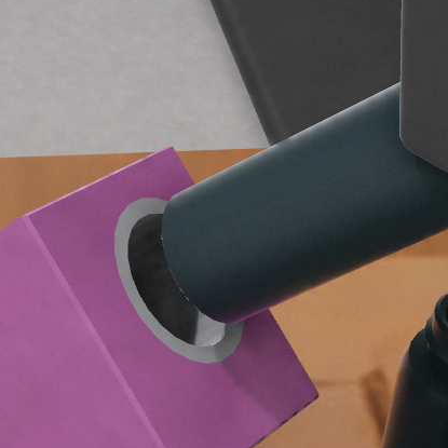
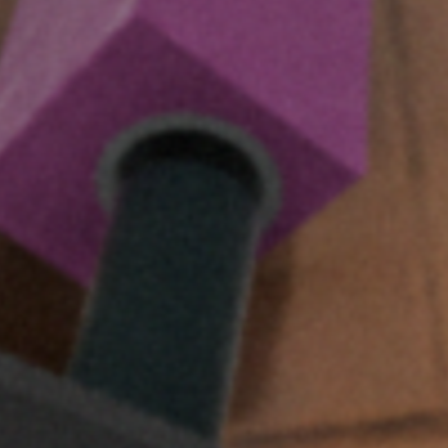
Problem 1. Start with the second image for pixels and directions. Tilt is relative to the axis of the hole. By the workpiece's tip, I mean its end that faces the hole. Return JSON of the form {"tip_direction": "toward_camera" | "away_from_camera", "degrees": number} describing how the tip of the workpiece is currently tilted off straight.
{"tip_direction": "toward_camera", "degrees": 3.8}
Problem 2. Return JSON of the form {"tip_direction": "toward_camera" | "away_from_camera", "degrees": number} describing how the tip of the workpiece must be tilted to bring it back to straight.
{"tip_direction": "away_from_camera", "degrees": 3.8}
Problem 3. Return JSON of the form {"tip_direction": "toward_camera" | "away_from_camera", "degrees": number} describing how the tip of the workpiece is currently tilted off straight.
{"tip_direction": "toward_camera", "degrees": 3.8}
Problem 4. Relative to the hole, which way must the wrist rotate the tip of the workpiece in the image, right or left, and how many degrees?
Left, 2.5 degrees
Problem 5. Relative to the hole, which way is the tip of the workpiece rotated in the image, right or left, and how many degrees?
Right, 2.5 degrees
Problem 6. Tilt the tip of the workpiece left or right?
Left
